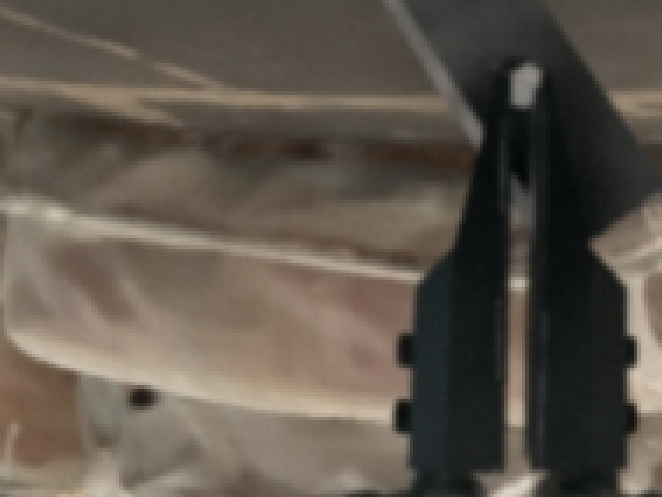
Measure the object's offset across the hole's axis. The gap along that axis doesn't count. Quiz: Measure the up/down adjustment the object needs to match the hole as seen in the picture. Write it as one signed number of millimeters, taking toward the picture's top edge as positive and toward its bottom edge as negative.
+2.7 mm
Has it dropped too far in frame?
Yes
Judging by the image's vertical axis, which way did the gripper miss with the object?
Down
